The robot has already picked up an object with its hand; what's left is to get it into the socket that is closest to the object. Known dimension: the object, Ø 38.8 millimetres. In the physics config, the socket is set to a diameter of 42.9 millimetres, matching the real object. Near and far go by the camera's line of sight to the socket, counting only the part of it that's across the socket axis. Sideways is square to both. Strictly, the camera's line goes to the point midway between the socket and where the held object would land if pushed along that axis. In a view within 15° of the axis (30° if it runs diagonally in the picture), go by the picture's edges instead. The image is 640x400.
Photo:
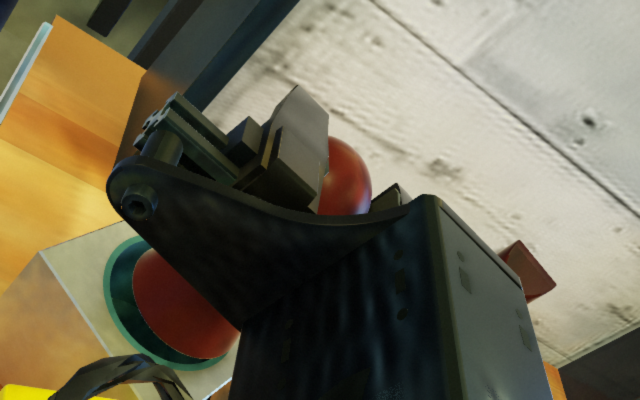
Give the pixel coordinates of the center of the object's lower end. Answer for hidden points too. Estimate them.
(187, 301)

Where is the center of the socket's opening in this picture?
(174, 299)

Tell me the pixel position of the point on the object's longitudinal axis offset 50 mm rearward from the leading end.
(297, 206)

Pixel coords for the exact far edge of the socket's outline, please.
(210, 267)

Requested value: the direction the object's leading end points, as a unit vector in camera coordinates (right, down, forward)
[-0.68, 0.58, 0.45]

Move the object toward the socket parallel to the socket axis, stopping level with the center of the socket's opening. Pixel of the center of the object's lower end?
(177, 309)

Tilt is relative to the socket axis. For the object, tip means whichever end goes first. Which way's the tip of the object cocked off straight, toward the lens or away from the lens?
Toward

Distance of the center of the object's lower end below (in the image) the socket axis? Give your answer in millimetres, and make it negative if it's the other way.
3.1

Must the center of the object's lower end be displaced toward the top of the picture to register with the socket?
Yes

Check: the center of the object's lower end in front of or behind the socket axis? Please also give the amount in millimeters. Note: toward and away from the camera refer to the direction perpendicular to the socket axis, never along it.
In front, 2.0 mm
